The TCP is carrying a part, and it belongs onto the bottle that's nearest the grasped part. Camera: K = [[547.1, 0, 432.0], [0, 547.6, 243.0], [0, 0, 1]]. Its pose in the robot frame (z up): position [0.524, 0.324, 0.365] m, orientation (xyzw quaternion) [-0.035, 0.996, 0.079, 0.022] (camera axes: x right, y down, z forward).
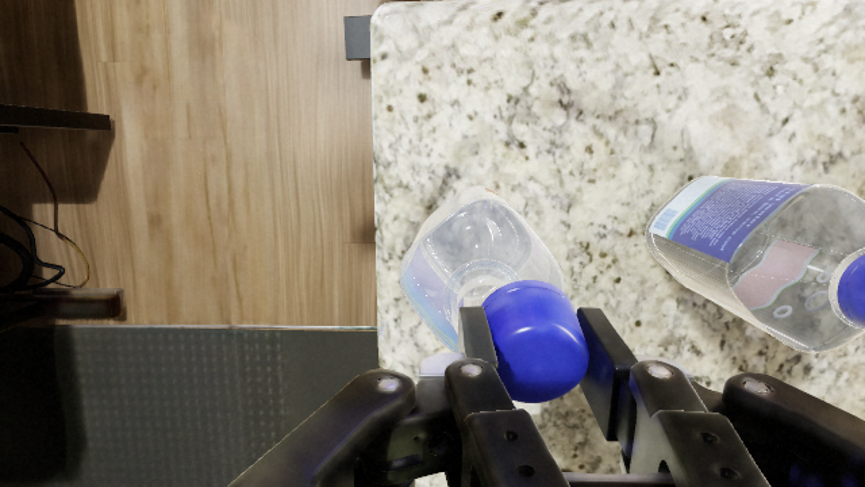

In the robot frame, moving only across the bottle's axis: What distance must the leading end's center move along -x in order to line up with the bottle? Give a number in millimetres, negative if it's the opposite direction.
-10.4

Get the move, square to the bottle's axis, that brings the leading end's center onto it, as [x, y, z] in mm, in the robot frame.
[10.4, 5.6, 0.0]

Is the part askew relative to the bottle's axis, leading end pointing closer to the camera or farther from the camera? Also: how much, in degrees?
20.1° closer

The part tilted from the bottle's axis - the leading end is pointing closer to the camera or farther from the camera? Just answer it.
closer

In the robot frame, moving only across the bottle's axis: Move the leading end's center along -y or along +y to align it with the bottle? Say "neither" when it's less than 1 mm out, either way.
+y

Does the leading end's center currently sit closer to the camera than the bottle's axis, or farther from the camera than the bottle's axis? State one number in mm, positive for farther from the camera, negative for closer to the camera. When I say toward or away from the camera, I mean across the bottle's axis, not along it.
-1.8

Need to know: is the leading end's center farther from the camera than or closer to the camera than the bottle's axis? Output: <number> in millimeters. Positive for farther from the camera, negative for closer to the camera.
-1.8
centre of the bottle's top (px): (486, 315)
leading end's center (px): (525, 320)
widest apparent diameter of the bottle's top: 72 px
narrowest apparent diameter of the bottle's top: 68 px
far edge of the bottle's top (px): (496, 348)
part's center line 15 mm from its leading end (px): (533, 352)
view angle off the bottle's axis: 16.7°
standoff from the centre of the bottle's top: 22.0 mm
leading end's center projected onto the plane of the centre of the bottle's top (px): (517, 302)
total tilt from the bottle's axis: 20.2°
